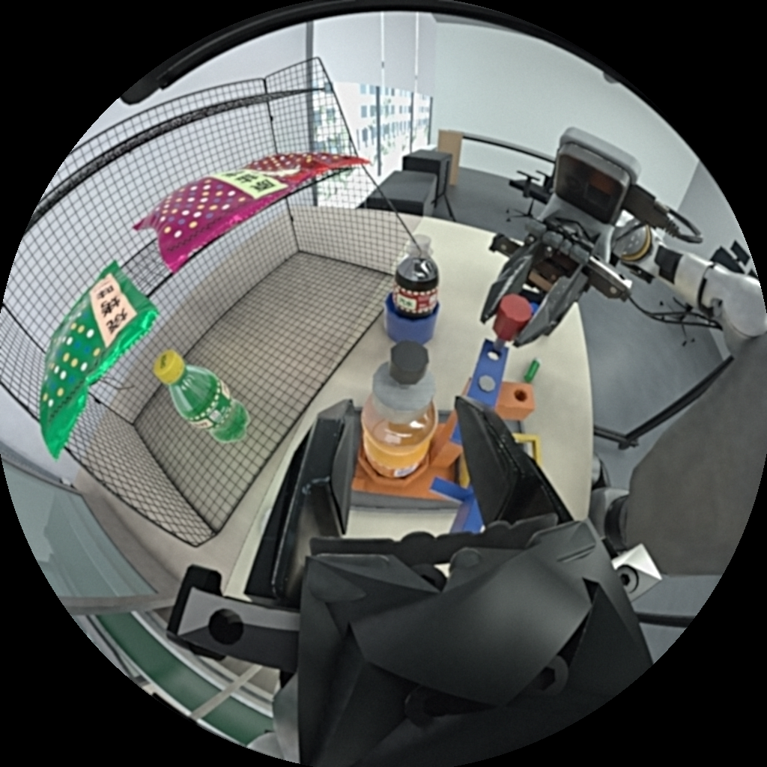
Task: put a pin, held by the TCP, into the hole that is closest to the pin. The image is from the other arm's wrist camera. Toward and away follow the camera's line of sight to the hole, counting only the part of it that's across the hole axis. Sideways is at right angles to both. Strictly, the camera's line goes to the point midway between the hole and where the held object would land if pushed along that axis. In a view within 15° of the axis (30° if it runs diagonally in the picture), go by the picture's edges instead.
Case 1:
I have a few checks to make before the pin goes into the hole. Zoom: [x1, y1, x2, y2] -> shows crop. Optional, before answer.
[460, 280, 560, 380]
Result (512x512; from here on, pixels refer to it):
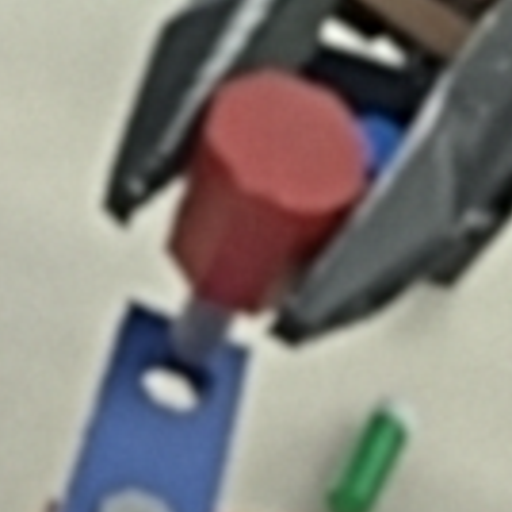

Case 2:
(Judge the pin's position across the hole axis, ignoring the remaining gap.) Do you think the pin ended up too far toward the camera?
No

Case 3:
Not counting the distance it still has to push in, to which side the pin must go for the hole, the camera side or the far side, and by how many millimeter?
To the camera side, 2 mm.

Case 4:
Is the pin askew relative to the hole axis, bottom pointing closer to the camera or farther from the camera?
Farther

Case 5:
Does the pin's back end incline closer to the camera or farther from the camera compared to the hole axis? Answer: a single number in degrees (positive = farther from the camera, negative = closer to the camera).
-9
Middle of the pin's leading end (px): (190, 350)
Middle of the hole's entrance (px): (178, 375)
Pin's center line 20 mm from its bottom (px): (234, 260)
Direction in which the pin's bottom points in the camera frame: [0.11, 0.39, 0.91]
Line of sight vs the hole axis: 43 degrees
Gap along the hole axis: 3 mm
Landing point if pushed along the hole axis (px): (184, 364)
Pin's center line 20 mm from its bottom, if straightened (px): (244, 243)
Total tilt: 9 degrees
